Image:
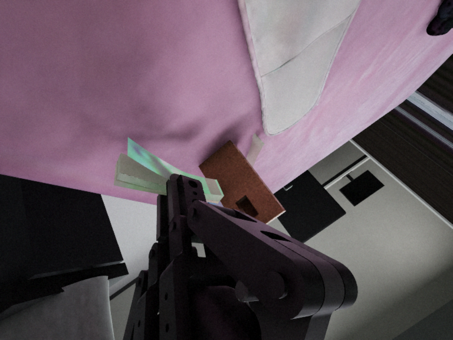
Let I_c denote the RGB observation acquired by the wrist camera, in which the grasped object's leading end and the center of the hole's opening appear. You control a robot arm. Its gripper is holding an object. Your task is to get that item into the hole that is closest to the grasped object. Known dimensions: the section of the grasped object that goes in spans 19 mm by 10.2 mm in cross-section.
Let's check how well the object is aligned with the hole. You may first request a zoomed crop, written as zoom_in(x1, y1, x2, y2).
zoom_in(130, 130, 280, 280)
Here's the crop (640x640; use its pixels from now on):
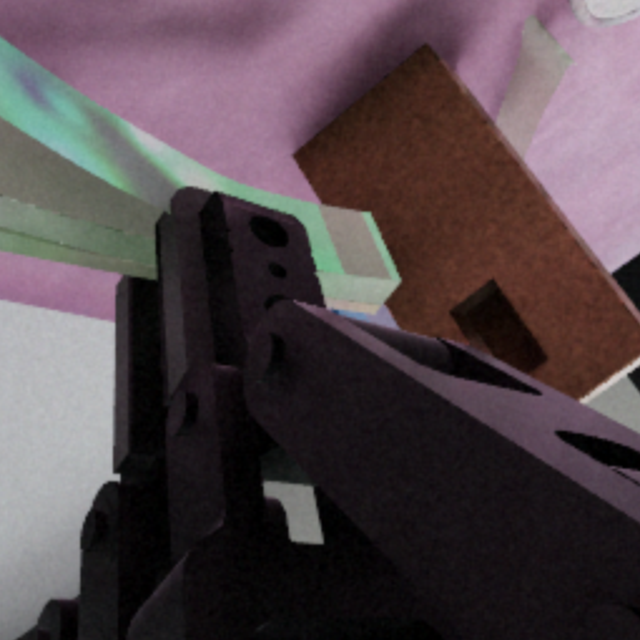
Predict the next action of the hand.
Swing the object's tail end 28° nearer to the camera, pivoting on its leading end. Turn it 3° clockwise, as seen from its tail end. Move the object 10.4 mm toward the bottom of the picture and 17.5 mm nearer to the camera. Then push it straight in.
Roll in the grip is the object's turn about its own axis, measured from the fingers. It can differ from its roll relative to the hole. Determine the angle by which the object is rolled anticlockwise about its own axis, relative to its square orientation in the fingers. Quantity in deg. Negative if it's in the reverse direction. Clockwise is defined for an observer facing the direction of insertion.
1
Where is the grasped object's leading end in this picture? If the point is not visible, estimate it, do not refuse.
[372, 262]
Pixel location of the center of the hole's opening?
[497, 334]
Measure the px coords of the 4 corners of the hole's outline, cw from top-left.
[448, 311], [492, 277], [549, 358], [502, 393]
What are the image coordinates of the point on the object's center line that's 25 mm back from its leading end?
[263, 236]
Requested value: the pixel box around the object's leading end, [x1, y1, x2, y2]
[345, 212, 402, 315]
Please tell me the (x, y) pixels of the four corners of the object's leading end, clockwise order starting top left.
[370, 212], [402, 281], [373, 315], [345, 245]
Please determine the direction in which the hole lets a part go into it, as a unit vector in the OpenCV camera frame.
[0.36, 0.20, 0.91]
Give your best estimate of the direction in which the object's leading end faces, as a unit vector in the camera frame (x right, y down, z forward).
[0.75, 0.25, 0.61]
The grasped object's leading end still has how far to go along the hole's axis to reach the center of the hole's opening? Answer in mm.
36.0 mm
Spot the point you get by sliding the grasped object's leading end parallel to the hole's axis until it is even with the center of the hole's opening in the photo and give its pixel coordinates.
[433, 277]
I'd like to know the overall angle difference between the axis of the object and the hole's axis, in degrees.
28
